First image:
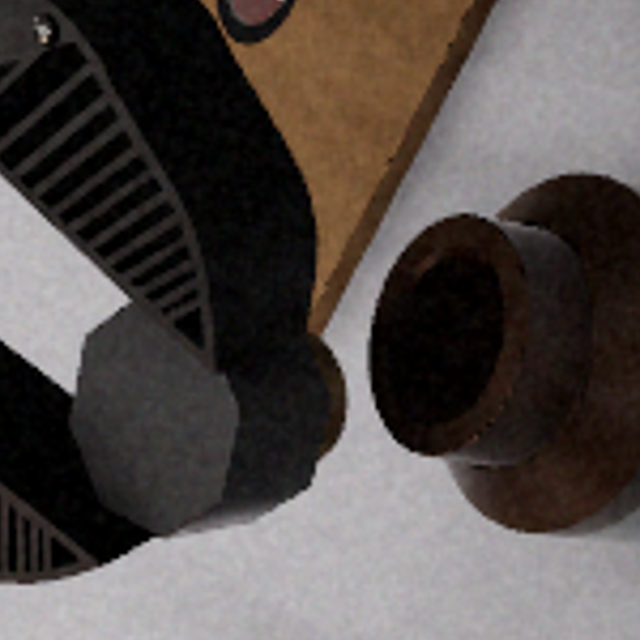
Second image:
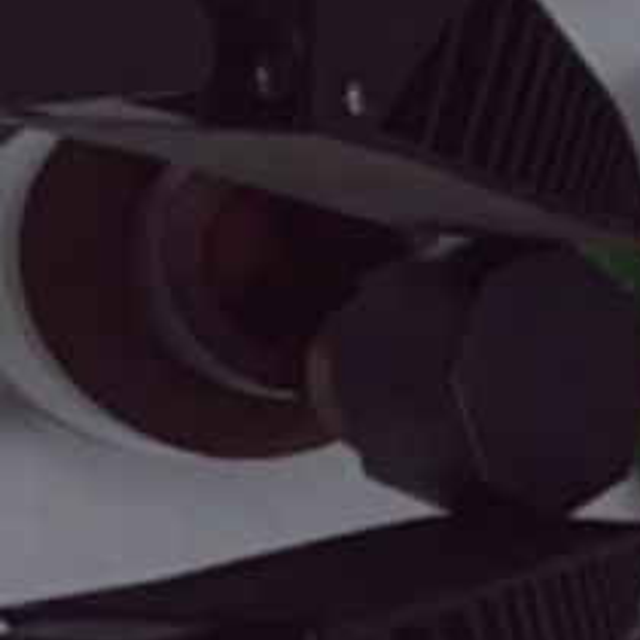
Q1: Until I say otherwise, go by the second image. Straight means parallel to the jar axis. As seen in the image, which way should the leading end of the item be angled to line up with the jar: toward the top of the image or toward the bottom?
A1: bottom
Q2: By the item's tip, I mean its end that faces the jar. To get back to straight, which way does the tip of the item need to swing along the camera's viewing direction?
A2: Away from the camera
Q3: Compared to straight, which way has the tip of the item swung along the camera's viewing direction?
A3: Toward the camera
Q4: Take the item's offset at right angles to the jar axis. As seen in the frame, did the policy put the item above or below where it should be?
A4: Below
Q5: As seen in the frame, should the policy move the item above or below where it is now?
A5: Above
